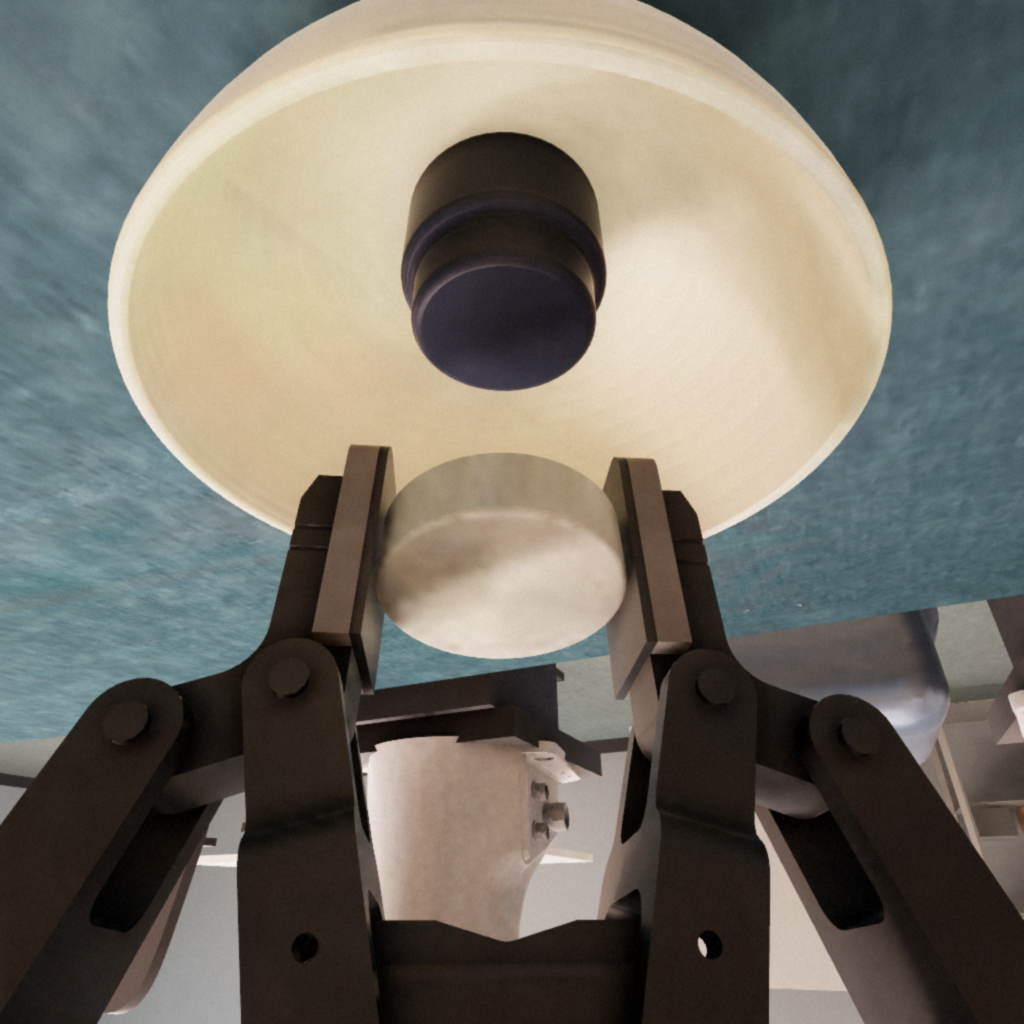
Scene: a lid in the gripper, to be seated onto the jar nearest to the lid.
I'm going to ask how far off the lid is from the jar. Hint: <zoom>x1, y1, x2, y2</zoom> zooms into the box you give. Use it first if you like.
<zoom>270, 200, 790, 720</zoom>
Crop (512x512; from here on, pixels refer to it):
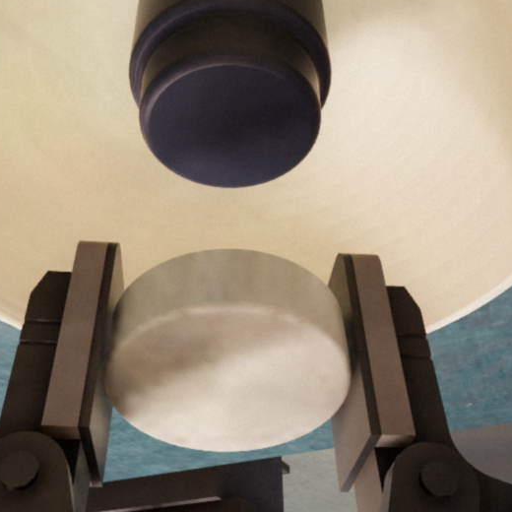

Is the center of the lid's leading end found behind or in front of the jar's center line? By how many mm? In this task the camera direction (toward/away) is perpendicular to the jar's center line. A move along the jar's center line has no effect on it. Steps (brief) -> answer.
Leading end at (227, 331), jar at (230, 131)
Gap along the axis ≈ 36.6 mm
Pushed straight on, it lands at (228, 173)
Its miss has a component of 41.8 px away from the viewer
Scale that way ≈ 3.63 px/mm
Offset = 41.8 / 3.63 = 11.5 mm
=> behind, 11.5 mm

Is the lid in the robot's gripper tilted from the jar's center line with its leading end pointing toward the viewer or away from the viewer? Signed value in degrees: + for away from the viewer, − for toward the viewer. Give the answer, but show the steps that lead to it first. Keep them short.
If it were straight, the lid would be seen about 61° from end-on
It's seen about 49° from end-on
Its back end leans 61 - 49 = 12° toward the viewer, so its leading end points away from the viewer
=> 12
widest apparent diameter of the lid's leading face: 230 px
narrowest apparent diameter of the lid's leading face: 151 px
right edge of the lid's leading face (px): (341, 330)
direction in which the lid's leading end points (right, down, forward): [-0.02, -0.73, 0.68]
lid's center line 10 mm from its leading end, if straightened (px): (227, 384)
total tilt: 12°
